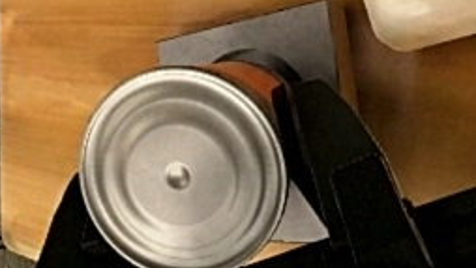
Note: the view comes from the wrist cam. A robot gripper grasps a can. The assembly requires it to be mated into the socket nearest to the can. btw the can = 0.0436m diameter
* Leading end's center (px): [237, 128]
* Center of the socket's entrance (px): [246, 119]
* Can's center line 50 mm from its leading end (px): [192, 164]
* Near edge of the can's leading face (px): [304, 112]
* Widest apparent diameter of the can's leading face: 136 px
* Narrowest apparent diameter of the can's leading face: 131 px
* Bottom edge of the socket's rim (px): [261, 188]
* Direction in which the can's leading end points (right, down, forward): [0.25, -0.13, 0.96]
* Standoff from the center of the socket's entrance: 9 mm
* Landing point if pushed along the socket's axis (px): [250, 125]
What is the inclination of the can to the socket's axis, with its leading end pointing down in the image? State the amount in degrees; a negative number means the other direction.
-6
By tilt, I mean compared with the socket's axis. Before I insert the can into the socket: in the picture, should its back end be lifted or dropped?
Lifted
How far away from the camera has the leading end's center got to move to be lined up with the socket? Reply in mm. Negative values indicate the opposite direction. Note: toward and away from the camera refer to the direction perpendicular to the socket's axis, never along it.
1
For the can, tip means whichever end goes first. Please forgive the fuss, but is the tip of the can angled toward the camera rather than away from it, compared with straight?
No
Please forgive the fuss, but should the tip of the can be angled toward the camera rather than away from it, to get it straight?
Yes
